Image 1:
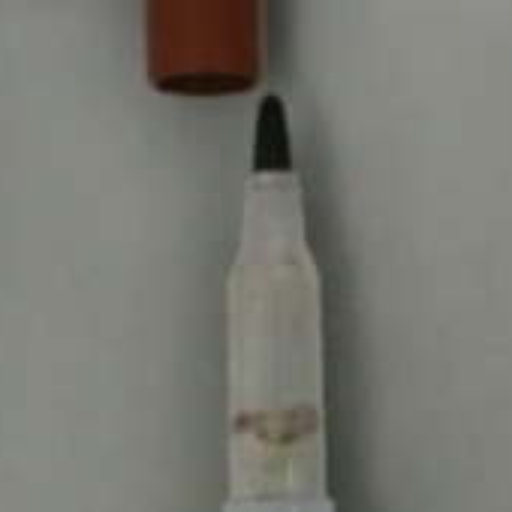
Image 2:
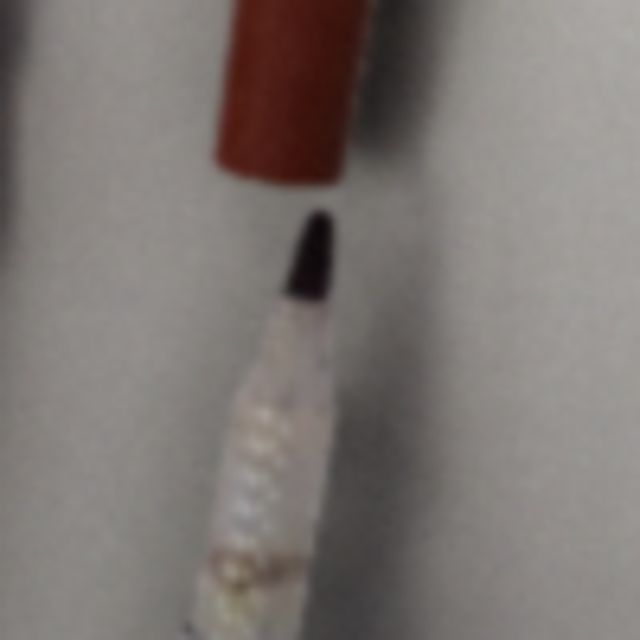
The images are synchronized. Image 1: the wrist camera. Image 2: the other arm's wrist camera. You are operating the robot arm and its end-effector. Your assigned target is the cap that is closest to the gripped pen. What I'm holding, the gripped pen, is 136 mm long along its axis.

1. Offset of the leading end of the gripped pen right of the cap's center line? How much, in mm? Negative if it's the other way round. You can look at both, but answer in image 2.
+4.0
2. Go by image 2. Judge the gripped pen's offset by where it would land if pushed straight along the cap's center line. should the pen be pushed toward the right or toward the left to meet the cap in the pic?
toward the left
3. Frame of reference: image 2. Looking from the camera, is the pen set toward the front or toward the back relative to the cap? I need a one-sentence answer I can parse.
It is set toward the front.
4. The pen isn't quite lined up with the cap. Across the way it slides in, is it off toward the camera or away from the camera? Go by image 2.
toward
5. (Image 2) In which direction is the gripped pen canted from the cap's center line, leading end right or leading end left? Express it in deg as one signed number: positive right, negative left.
+2
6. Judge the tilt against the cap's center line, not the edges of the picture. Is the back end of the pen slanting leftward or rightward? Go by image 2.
It slants leftward.
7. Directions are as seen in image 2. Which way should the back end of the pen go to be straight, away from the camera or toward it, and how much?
Away from the camera, 4 degrees.
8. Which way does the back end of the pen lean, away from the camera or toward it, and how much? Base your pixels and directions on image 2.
Toward the camera, 4 degrees.
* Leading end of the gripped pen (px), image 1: (271, 95)
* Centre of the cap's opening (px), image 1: (205, 85)
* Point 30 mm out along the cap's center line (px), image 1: (213, 415)
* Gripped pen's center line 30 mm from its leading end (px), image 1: (276, 429)
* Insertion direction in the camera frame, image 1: [-0.02, -0.99, -0.14]
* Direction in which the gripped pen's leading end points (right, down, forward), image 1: [-0.02, -1.00, -0.07]
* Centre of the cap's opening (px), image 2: (278, 171)
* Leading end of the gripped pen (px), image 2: (322, 211)
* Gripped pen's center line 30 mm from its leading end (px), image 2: (256, 563)
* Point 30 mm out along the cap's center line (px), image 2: (228, 516)
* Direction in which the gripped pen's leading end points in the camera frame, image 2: [0.18, -0.96, -0.21]
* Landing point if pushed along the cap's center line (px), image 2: (325, 192)
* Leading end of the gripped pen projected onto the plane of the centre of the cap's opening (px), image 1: (270, 77)
